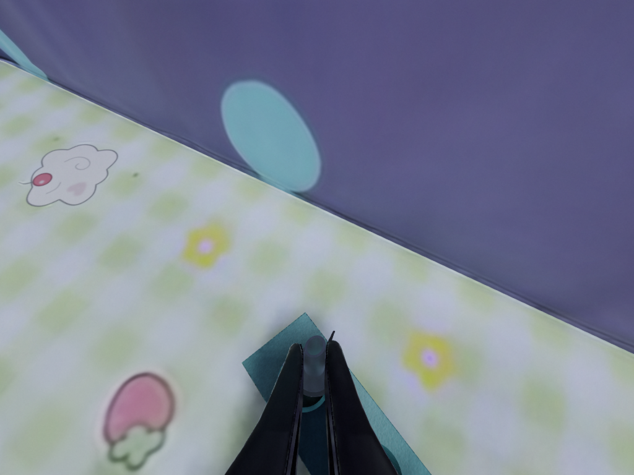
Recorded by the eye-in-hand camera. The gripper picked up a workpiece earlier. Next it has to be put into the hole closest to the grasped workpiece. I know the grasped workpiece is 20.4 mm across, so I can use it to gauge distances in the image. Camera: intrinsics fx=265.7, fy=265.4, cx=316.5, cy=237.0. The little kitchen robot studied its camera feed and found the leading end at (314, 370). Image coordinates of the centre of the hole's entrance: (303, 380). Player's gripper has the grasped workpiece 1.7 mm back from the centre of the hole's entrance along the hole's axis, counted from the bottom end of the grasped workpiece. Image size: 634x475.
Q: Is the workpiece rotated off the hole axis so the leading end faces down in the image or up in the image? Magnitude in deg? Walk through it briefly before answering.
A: Leading end at (314, 370)
30 mm back along its center line: (314, 356)
If it were straight, that would be at (315, 365)
The difference has a component of 9.0 px up in the image
At about 3.2 px/mm, that's 9.0 / 3.2 = 2.8 mm
Its tail end leans asin(2.8 / 30) = 5° that way, so its leading end points down in the image
So: Down, 5°
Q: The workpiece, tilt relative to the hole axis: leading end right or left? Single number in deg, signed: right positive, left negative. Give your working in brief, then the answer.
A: Leading end at (314, 370)
30 mm back along its center line: (314, 356)
If it were straight, that would be at (315, 365)
The difference has a component of 1.4 px left
At about 2.91 px/mm, that's 1.4 / 2.91 = 0.5 mm
Its tail end leans asin(0.5 / 30) = 1° that way, so its leading end points right
So: 1
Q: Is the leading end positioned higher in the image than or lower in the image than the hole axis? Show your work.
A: Leading end at (314, 370), hole at (303, 380)
Gap along the axis ≈ 1.7 mm
Pushed straight in, it lands at (314, 370)
Its miss has a component of 10.4 px up in the image
Scale that way ≈ 2.55 px/mm
Offset = 10.4 / 2.55 = 4.1 mm
So: Higher
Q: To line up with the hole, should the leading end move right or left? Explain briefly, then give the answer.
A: Leading end at (314, 370), hole at (303, 380)
Gap along the axis ≈ 1.7 mm
Pushed straight in, it lands at (314, 370)
Its miss has a component of 10.0 px right
Scale that way ≈ 2.27 px/mm
Offset = 10.0 / 2.27 = 4.4 mm
So: Left
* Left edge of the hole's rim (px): (277, 380)
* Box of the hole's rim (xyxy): [277, 351, 330, 412]
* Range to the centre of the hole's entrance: 13.2 cm
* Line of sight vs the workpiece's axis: 8°
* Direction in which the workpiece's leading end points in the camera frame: [-0.01, 0.57, 0.82]
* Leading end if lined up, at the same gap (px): (303, 380)
